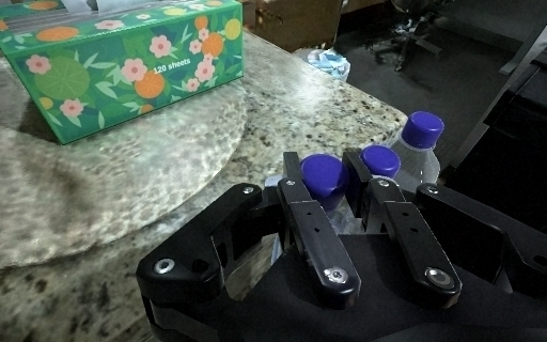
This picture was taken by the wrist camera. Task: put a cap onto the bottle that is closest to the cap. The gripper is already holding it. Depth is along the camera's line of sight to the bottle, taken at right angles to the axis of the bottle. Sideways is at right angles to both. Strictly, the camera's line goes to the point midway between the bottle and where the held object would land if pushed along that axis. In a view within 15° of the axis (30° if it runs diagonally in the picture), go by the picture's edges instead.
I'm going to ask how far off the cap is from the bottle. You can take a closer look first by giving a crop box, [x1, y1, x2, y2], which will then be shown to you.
[240, 120, 380, 260]
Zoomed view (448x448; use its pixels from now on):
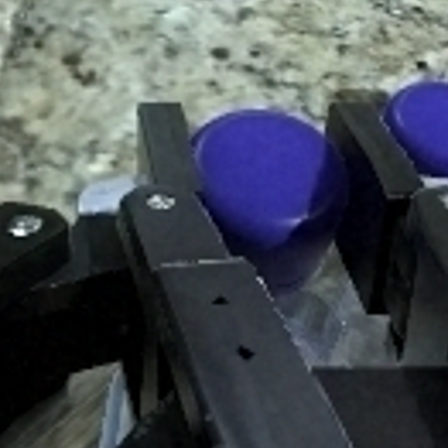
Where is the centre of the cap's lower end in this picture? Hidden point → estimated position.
[247, 233]
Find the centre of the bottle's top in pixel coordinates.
[290, 329]
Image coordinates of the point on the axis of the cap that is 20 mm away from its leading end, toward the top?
[267, 164]
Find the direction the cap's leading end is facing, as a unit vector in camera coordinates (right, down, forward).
[-0.05, 0.64, 0.77]
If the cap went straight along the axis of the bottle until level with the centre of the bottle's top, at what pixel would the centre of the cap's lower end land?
[237, 271]
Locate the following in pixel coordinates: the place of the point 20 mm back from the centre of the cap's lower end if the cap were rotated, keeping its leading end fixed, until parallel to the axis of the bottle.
[267, 159]
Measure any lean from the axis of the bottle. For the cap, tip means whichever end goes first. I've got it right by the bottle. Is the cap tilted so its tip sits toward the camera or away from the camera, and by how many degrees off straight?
Tip away from the camera, 3.4°
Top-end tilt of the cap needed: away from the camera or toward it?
The top end needs tilting 3.4° away from the camera.
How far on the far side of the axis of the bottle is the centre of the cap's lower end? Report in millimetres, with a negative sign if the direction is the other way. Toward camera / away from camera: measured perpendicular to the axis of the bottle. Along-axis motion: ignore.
9.2
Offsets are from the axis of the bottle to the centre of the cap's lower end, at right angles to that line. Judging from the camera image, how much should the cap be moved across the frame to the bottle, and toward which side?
12.6 mm toward the right
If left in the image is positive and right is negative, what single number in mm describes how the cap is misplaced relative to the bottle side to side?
+12.6 mm
